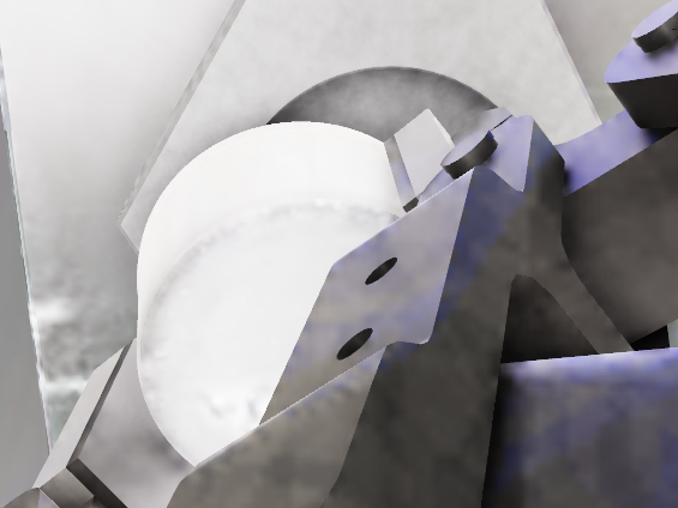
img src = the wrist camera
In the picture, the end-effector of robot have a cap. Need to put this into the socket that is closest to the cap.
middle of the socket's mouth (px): [390, 226]
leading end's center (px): [300, 274]
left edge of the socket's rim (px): [231, 245]
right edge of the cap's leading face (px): [455, 250]
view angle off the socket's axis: 18°
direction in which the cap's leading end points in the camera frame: [-0.16, -0.45, 0.88]
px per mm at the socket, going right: 7.6
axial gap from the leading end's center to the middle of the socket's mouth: 5 mm
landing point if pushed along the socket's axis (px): [300, 261]
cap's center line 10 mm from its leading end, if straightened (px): [300, 302]
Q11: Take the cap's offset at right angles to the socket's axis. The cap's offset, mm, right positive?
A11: -12 mm
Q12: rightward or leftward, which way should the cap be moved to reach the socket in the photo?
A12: rightward
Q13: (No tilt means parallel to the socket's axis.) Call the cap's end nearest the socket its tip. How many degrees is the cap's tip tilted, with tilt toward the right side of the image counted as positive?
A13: -3°
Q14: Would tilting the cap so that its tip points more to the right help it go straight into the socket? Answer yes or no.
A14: yes
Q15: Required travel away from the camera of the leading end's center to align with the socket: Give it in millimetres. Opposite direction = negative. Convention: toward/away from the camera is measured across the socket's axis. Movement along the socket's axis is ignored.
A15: -3
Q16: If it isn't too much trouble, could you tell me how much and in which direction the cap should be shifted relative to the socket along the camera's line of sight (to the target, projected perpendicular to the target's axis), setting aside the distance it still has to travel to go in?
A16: 3 mm toward the camera
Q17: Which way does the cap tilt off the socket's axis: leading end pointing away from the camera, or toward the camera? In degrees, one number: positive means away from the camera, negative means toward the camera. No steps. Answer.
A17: -5
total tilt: 6°
